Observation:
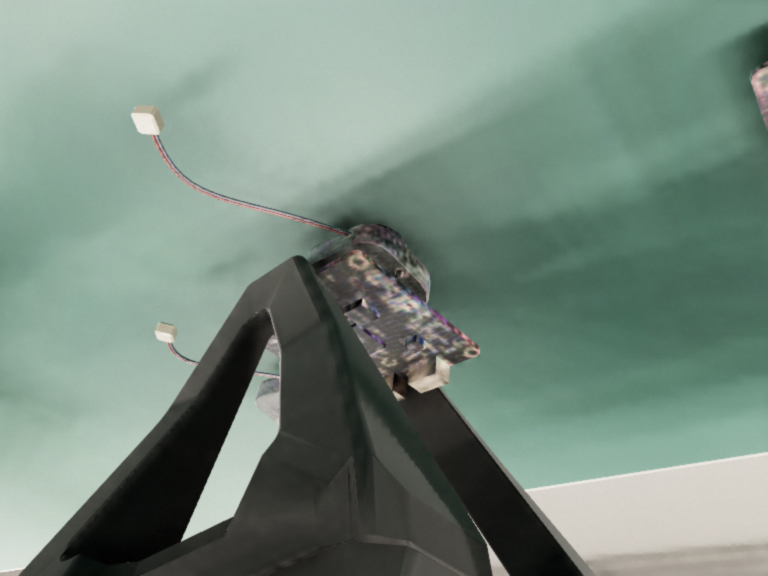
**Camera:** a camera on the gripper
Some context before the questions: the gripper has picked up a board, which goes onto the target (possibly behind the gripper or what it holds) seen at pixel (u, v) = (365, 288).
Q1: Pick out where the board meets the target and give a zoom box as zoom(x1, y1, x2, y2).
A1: zoom(140, 120, 520, 500)
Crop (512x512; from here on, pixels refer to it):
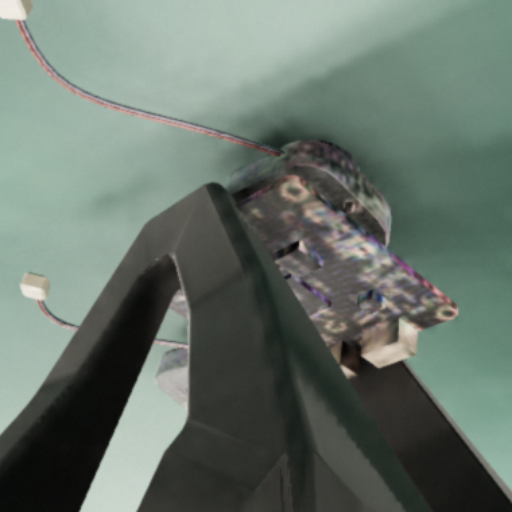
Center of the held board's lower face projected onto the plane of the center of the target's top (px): (302, 228)
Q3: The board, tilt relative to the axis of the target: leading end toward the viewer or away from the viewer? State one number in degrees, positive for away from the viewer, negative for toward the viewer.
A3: -1.3
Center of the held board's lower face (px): (290, 285)
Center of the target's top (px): (303, 226)
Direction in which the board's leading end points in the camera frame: [0.10, -0.76, 0.64]
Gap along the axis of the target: 0.012 m
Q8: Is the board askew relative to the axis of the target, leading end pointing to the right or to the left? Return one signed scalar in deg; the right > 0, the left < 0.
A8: -2.2
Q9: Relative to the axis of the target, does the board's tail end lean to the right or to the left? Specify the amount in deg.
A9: Right, 2.2°
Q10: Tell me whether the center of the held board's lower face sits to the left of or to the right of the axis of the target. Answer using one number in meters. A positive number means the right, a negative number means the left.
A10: 0.000
